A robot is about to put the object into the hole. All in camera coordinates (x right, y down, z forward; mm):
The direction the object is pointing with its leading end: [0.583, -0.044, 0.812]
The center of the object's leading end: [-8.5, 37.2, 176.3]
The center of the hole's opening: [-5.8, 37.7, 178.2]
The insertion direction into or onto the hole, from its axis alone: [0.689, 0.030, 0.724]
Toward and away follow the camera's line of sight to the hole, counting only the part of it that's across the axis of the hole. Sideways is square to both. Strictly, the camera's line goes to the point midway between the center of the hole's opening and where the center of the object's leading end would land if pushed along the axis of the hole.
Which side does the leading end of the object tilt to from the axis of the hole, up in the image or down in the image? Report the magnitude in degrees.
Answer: up, 6.1 degrees
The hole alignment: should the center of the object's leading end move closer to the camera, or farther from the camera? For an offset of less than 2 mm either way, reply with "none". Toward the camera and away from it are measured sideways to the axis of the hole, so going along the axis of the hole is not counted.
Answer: none
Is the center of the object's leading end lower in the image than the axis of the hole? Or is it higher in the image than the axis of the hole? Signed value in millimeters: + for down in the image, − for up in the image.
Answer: -0.6
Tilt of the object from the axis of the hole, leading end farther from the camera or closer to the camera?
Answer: farther
